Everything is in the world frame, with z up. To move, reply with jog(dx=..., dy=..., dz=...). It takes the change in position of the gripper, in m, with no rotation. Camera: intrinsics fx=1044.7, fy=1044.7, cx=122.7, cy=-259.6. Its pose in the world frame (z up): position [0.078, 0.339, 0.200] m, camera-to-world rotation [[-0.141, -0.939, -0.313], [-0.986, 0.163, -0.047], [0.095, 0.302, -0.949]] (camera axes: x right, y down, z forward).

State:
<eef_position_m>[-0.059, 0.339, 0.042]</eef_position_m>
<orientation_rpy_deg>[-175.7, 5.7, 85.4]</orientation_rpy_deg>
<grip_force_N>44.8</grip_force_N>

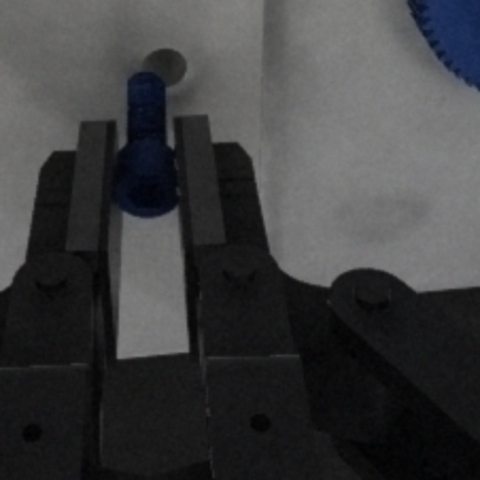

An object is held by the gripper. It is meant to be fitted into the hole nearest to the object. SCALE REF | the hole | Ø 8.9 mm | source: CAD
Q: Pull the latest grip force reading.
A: 44.8 N
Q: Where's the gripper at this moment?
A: [-0.059, 0.339, 0.042]
